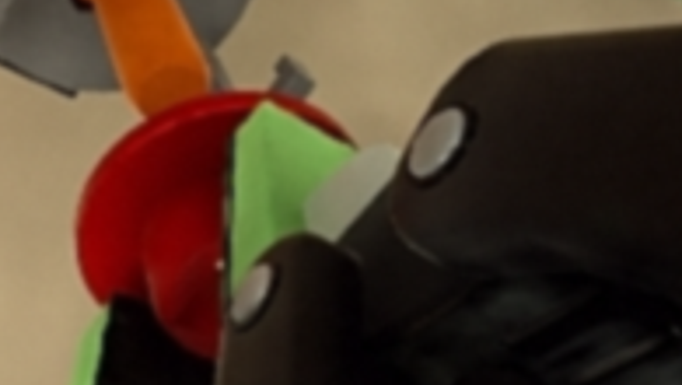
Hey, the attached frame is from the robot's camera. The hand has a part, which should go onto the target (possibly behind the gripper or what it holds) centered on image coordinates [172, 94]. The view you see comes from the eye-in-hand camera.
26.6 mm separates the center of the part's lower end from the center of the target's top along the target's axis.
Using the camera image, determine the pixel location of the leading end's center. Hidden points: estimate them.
(226, 218)
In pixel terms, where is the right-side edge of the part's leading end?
(363, 163)
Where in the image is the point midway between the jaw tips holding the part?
(241, 252)
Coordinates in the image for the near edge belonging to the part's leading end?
(177, 101)
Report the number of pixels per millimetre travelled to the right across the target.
6.5
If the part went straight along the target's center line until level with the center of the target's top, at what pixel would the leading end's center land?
(183, 117)
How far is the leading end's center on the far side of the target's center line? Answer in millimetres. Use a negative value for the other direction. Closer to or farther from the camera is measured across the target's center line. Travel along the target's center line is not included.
4.6
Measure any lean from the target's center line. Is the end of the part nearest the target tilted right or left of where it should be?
right
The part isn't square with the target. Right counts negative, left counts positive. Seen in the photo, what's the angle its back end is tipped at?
2°
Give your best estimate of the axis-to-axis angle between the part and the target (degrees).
2
